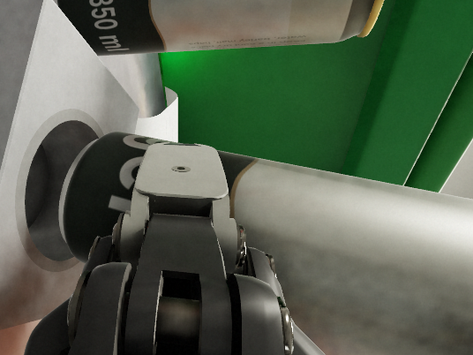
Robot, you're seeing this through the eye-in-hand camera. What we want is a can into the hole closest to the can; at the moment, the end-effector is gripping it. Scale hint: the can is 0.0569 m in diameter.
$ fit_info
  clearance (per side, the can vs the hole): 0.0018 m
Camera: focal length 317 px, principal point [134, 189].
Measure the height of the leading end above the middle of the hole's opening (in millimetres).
7.5 mm
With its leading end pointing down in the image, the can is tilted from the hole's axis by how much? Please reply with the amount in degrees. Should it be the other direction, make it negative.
-7
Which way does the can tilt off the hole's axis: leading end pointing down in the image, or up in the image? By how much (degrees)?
up, 7°
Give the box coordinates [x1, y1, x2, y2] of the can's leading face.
[55, 137, 120, 248]
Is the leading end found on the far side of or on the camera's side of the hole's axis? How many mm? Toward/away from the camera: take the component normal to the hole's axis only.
far side, 3.0 mm
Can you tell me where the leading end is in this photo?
[92, 193]
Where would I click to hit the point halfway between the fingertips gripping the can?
[178, 212]
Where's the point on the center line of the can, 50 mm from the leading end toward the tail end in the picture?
[204, 226]
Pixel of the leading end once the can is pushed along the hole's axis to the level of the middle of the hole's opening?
[78, 191]
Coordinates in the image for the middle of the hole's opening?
[74, 191]
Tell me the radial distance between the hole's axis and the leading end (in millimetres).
3.0 mm
